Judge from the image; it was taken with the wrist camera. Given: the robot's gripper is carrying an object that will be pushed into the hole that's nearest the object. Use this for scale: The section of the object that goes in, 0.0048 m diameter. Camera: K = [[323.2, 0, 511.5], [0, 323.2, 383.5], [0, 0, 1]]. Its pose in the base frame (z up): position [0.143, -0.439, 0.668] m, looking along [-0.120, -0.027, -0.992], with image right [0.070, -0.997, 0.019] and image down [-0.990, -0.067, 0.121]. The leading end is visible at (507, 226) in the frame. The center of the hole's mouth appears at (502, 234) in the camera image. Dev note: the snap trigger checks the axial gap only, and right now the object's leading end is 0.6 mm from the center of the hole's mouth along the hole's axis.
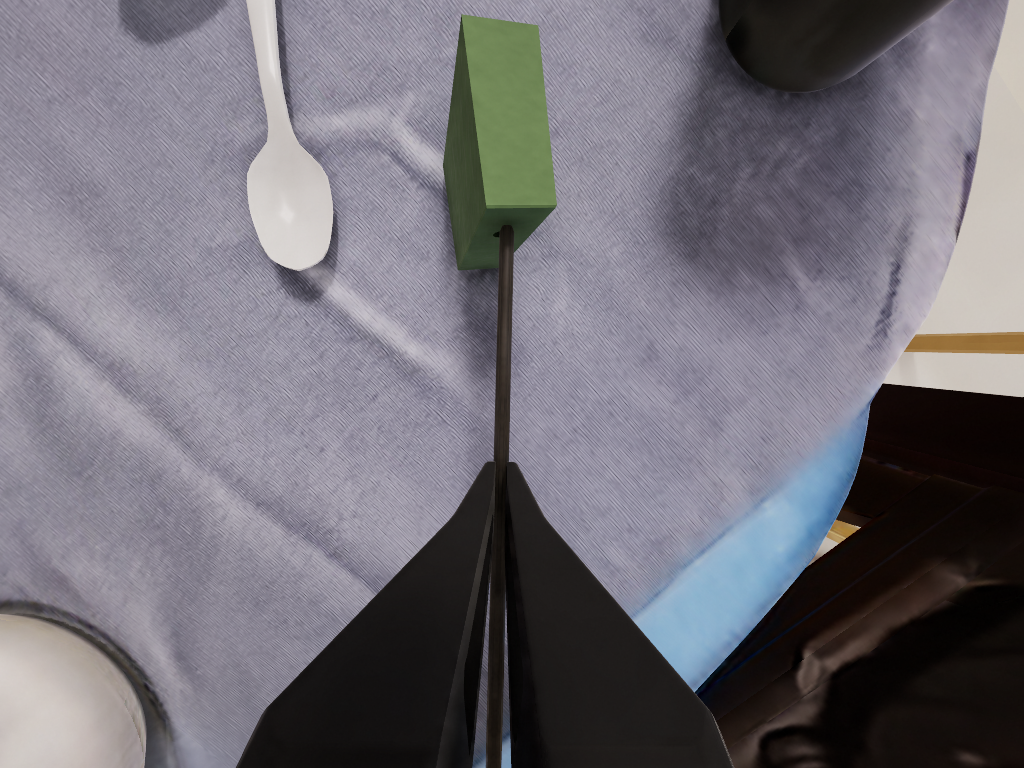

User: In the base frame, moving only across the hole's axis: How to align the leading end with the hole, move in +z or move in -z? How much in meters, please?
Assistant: -z, 0.0080 m
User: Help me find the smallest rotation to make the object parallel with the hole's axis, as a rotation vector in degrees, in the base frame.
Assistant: [0, 1, 9]
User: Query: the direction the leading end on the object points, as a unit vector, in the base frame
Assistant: [1.00, 0.04, 0.02]
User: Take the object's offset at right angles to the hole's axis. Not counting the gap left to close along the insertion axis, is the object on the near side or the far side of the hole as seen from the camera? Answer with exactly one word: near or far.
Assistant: near
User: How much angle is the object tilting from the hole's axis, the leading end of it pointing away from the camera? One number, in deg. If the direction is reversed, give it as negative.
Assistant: -1
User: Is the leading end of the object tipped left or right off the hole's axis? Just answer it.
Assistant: Right
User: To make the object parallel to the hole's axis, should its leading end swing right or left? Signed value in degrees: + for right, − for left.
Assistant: -9
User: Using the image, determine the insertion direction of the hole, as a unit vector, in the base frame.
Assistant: [0.98, 0.20, 0.00]
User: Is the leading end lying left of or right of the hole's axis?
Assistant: Right
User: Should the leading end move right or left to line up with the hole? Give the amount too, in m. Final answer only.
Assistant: Left, 0.0019 m
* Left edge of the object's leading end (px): (499, 226)
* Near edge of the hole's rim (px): (501, 231)
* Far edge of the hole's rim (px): (502, 237)
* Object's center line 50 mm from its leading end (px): (502, 391)
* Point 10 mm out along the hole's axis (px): (506, 265)
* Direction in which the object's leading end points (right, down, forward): [0.03, -0.99, -0.14]
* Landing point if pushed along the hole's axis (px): (506, 224)
